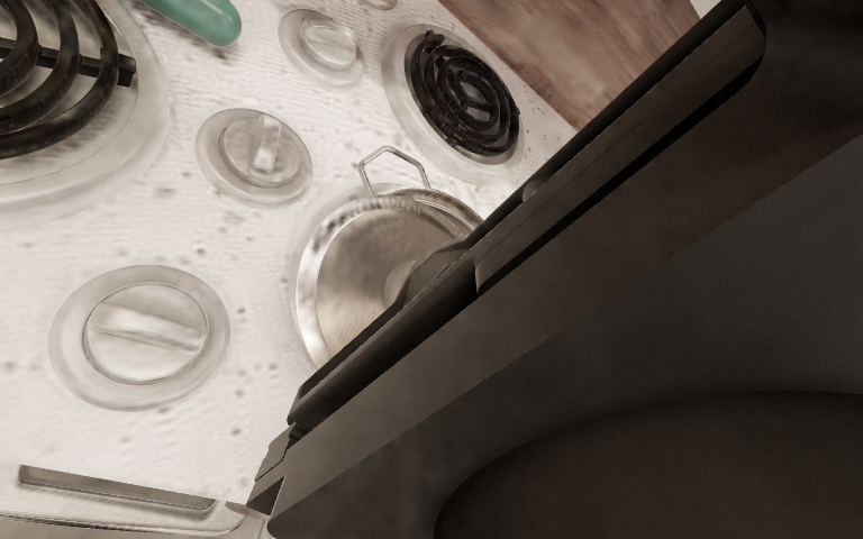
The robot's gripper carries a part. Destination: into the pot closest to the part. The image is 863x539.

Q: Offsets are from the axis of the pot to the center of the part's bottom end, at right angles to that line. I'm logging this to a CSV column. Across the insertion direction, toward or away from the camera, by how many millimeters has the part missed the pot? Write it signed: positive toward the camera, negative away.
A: 20.6

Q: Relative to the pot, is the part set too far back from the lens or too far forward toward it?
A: Too far forward toward the lens, 20.6 mm.

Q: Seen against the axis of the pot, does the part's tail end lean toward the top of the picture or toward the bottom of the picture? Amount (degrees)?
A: 1° down
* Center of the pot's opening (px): (445, 289)
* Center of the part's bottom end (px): (414, 302)
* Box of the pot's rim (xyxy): [342, 189, 522, 406]
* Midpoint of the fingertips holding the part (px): (445, 273)
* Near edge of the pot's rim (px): (353, 330)
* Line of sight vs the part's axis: 37°
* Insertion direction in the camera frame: [-0.58, 0.31, 0.75]
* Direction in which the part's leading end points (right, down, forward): [-0.58, 0.30, 0.75]
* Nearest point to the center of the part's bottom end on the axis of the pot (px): (449, 287)
